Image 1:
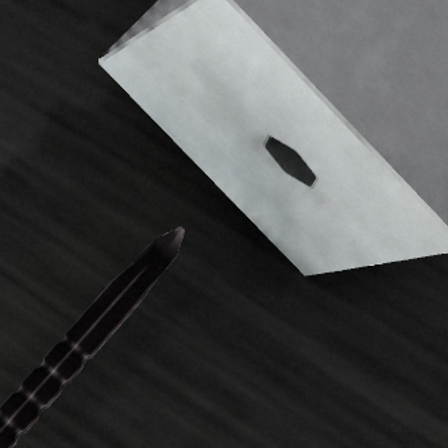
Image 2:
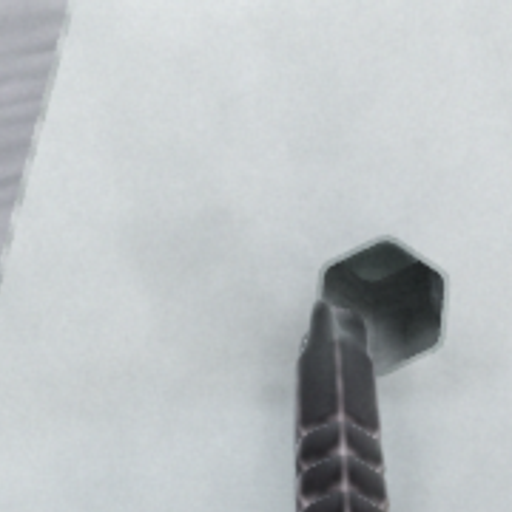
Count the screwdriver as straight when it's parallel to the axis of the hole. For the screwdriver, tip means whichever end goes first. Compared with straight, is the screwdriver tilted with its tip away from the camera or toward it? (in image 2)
It's tilted with its tip toward the camera.
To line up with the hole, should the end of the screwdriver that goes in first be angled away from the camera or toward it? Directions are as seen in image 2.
away
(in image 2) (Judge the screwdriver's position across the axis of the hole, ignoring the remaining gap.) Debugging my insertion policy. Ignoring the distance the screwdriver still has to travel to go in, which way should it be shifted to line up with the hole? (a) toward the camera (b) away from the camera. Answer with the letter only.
b
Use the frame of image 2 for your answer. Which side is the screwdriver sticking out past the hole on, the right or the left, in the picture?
left
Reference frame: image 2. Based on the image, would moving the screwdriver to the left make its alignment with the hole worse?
Yes
